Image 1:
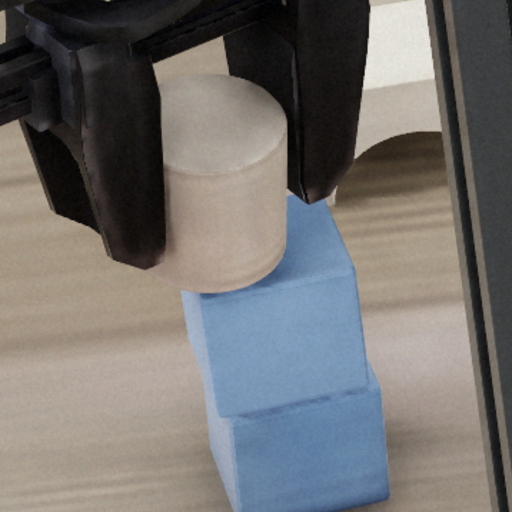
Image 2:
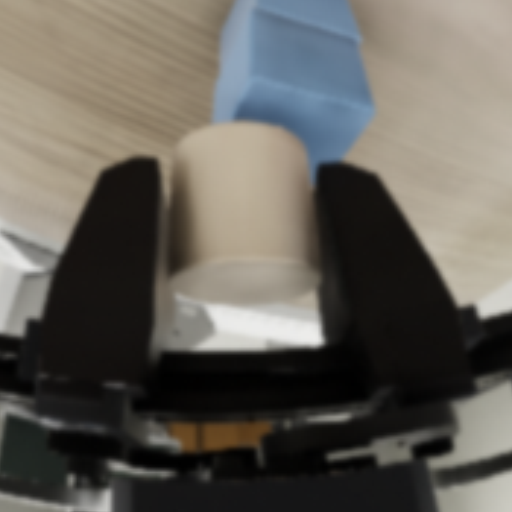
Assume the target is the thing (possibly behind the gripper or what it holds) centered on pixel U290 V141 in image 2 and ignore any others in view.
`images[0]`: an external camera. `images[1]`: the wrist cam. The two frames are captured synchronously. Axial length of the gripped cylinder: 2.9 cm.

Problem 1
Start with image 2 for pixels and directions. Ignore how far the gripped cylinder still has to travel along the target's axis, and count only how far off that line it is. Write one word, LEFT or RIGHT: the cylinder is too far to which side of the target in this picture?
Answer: LEFT
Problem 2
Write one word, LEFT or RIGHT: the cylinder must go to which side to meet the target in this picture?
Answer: RIGHT
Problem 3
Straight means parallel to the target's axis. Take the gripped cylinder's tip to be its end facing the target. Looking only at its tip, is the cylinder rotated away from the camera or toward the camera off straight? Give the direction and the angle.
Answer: Toward the camera, 8.3°
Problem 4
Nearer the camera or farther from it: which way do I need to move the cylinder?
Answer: Farther from it.
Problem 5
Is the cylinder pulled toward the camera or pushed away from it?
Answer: pulled
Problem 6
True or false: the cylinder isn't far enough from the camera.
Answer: True
